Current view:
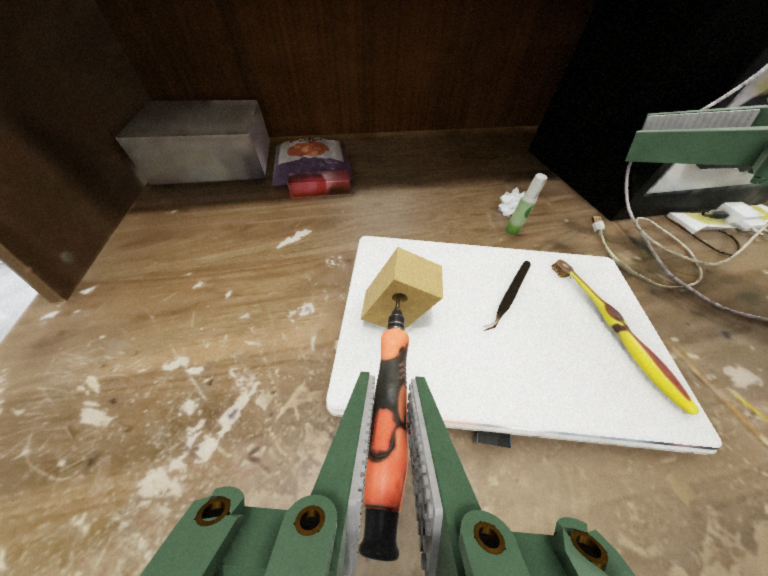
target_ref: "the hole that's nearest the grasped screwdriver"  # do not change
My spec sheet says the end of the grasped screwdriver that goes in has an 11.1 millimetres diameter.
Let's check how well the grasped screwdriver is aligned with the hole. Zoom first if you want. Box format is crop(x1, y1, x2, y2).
crop(350, 250, 450, 350)
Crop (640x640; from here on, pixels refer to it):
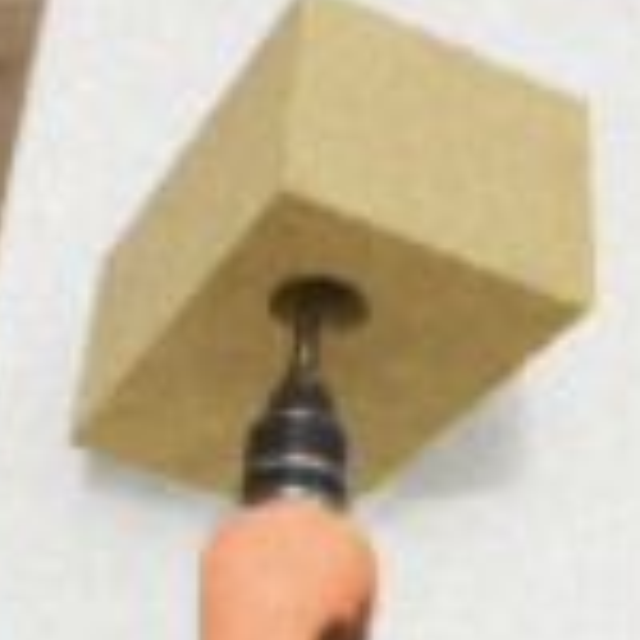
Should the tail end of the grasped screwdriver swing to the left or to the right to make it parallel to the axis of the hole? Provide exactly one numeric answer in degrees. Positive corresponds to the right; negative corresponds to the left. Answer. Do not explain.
-0.9
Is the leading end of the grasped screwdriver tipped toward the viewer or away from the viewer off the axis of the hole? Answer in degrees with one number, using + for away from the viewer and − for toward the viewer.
4.6
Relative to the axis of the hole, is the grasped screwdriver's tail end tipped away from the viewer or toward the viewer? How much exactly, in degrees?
4.6° toward
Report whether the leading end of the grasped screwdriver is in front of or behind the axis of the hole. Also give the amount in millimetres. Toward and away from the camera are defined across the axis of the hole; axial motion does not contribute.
4.3 mm in front
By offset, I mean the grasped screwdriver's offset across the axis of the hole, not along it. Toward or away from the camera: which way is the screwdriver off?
Toward the camera
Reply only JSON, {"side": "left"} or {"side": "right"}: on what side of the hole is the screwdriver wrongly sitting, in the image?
{"side": "left"}
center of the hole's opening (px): [319, 307]
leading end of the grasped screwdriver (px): [308, 308]
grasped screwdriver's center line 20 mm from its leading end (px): [297, 454]
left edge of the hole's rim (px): [268, 302]
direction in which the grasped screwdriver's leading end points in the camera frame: [0.10, -0.74, 0.67]
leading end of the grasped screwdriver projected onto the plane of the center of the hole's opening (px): [311, 284]
